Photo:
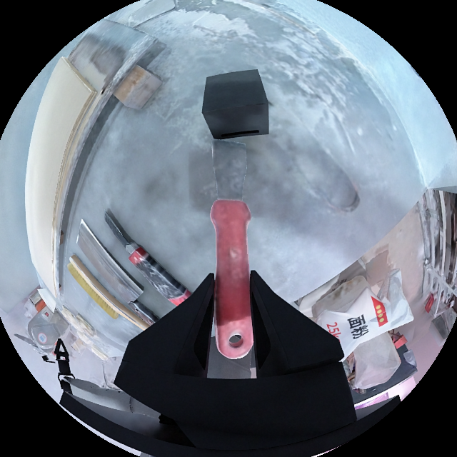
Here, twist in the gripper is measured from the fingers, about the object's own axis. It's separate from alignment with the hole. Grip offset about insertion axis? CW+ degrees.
+16°
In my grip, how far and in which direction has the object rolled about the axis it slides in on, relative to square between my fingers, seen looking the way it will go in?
16° clockwise
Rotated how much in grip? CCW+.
-16°
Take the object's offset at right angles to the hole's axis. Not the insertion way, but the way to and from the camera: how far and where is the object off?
6.0 mm too far from the camera
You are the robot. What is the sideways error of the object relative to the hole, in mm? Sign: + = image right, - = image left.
-9.5 mm
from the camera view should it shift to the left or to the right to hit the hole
to the right
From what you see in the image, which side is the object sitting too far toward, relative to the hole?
The left
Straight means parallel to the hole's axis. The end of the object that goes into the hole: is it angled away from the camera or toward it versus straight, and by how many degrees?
Toward the camera, 3°
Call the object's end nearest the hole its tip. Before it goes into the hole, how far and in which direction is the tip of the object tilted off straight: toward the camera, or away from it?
3° toward the camera
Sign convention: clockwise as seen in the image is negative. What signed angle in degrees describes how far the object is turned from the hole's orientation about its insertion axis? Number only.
-26
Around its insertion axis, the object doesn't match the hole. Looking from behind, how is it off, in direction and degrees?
Clockwise by 26°
